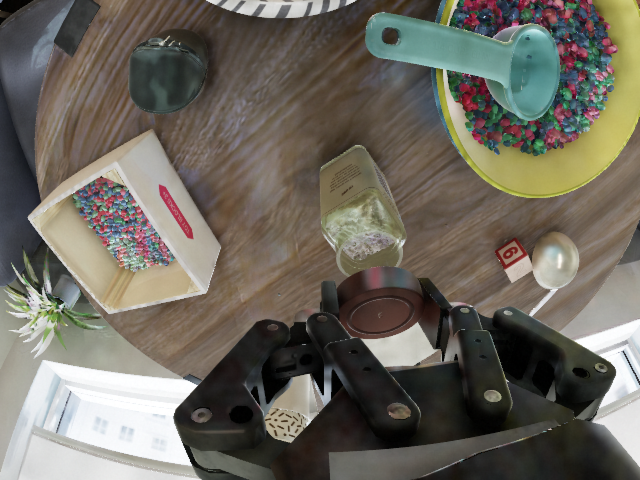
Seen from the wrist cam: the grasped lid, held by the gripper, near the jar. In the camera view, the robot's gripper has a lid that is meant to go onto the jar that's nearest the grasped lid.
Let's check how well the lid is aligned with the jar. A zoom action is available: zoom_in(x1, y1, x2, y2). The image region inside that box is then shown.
zoom_in(300, 190, 470, 360)
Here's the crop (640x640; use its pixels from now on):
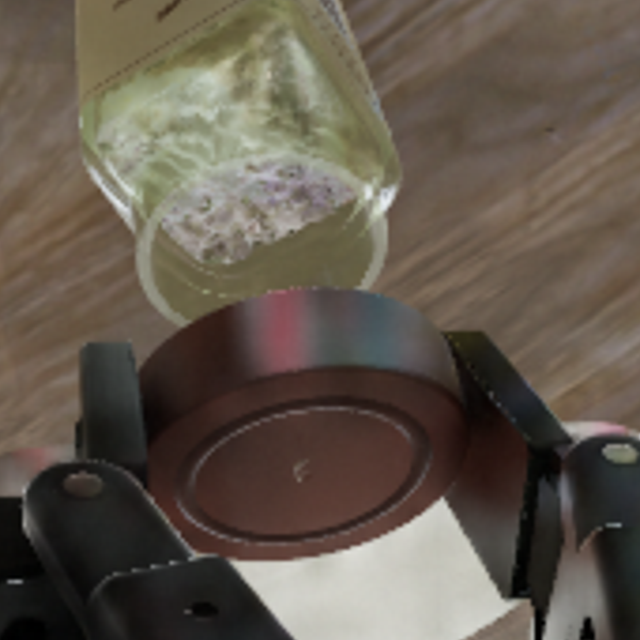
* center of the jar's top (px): [263, 254]
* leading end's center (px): [290, 399]
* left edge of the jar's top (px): [139, 279]
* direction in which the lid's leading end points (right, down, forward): [-0.03, -0.68, 0.73]
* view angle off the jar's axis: 43°
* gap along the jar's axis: 29.4 mm
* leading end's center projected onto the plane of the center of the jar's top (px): [262, 254]
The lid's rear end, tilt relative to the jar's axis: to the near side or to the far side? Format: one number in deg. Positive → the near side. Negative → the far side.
-5
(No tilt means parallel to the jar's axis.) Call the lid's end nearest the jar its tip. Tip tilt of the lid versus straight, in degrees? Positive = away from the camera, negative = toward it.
-5°
